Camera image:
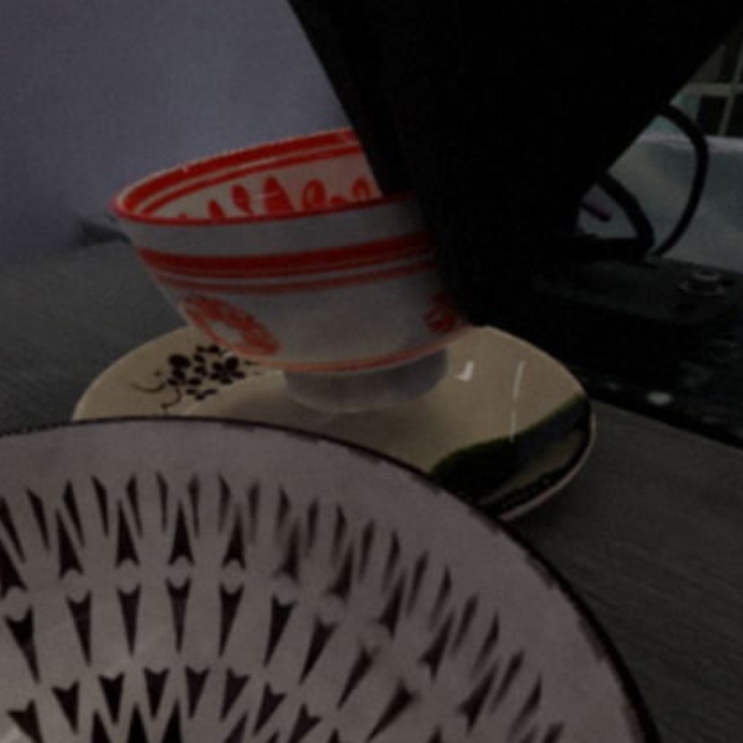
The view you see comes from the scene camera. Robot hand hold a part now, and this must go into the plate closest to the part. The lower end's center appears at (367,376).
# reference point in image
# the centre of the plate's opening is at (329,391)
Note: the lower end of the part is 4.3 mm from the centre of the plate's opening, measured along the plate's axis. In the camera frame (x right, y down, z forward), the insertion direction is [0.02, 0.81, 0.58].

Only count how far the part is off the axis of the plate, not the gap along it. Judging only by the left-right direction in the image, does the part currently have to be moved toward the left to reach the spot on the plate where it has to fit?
Yes
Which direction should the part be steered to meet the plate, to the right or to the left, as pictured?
It should be steered to the left.
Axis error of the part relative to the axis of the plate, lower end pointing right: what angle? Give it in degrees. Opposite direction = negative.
7
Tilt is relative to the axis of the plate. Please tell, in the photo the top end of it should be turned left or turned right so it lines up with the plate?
right
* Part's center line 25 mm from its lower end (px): (356,293)
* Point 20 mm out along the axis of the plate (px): (328,327)
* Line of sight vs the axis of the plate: 64 deg
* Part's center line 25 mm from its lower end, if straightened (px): (368,293)
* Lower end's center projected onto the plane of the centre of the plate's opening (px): (367,389)
